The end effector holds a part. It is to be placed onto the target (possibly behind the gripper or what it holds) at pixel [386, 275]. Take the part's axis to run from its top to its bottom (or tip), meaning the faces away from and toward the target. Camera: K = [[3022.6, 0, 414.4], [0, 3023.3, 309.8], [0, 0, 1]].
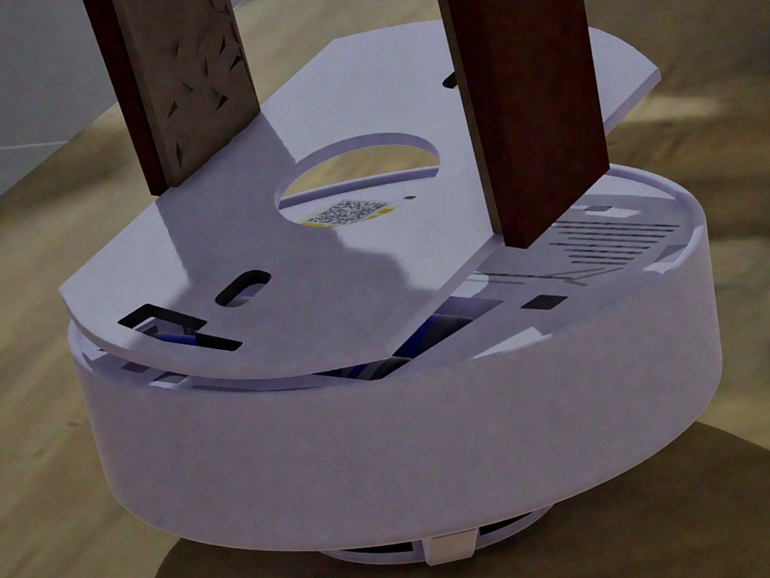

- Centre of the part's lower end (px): (364, 190)
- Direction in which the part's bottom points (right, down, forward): [0.24, 0.81, 0.53]
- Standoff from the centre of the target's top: 1.39 cm
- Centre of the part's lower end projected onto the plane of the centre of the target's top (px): (381, 277)
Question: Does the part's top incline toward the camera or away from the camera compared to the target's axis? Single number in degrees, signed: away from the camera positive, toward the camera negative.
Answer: -13
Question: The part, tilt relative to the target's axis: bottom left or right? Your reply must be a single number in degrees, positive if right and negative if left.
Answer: 5
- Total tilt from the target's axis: 13 deg
